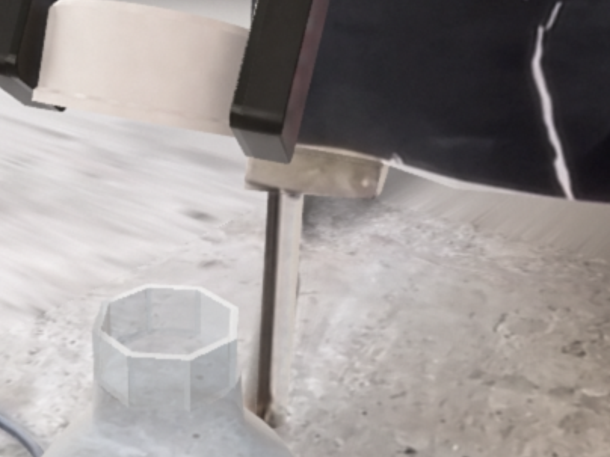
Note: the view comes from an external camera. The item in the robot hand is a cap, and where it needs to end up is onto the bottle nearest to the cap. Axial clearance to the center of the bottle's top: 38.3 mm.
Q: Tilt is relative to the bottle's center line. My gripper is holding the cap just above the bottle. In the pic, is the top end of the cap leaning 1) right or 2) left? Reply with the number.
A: 1

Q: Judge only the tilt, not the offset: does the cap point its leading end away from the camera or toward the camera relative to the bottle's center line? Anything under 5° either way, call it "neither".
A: toward

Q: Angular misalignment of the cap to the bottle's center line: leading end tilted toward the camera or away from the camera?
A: toward

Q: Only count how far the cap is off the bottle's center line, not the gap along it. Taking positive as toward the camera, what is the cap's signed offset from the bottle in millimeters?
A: +9 mm

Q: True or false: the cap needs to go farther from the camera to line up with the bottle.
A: True

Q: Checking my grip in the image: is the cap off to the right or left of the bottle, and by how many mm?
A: Left, 3 mm

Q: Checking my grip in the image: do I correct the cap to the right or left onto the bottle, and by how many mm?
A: Right, 3 mm
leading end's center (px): (143, 119)
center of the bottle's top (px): (166, 318)
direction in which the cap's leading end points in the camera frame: [-0.17, 0.97, 0.17]
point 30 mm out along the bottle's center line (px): (165, 154)
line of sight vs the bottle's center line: 59°
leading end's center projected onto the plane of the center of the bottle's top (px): (146, 346)
